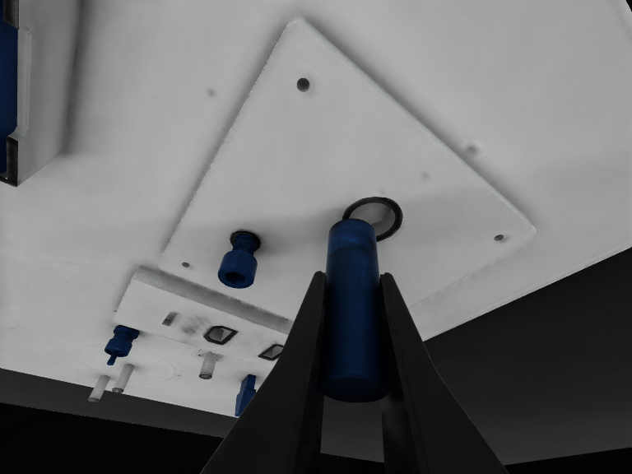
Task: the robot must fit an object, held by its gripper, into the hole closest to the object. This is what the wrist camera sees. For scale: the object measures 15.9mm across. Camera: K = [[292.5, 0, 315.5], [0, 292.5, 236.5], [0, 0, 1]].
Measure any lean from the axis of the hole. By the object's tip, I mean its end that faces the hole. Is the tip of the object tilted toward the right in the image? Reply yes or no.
yes

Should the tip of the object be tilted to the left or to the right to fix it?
The tip should be tilted to the left.

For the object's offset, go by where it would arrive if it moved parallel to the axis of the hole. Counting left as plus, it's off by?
7 mm

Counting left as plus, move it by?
-7 mm

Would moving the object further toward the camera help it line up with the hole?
No

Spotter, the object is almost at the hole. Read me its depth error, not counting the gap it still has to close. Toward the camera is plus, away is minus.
+3 mm
